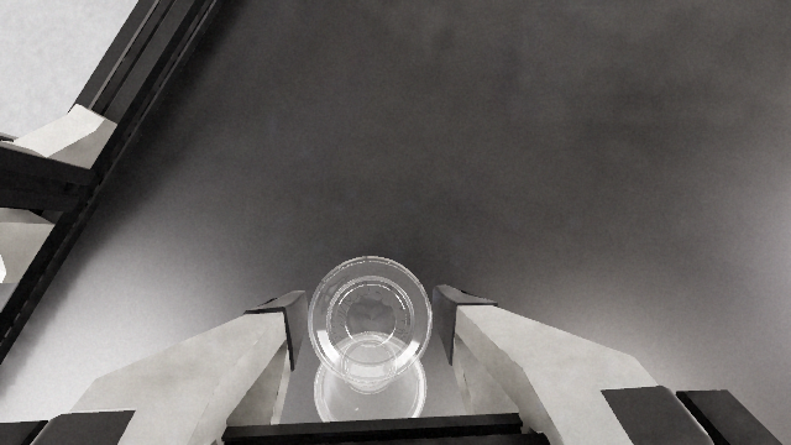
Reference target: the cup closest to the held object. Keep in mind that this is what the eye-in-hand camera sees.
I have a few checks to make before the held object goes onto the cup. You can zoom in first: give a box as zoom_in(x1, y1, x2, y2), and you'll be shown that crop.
zoom_in(140, 5, 580, 445)
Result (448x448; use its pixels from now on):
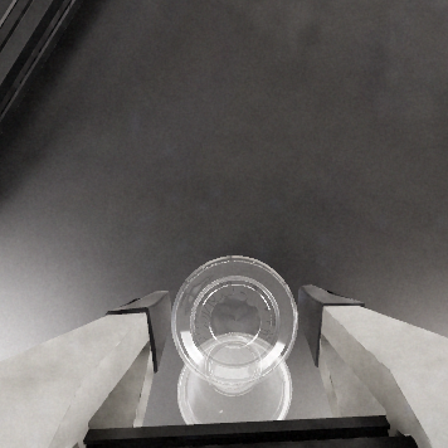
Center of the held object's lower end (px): (235, 320)
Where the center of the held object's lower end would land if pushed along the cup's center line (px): (234, 317)

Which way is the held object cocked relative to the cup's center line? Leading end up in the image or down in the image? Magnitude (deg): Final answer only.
8 degrees down
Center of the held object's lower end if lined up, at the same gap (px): (235, 395)
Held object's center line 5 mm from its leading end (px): (235, 320)

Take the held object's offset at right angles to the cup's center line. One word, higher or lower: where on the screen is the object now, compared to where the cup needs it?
higher

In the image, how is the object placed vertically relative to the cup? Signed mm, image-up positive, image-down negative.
+27.9 mm
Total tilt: 8 degrees
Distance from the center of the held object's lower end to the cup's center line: 27.9 mm
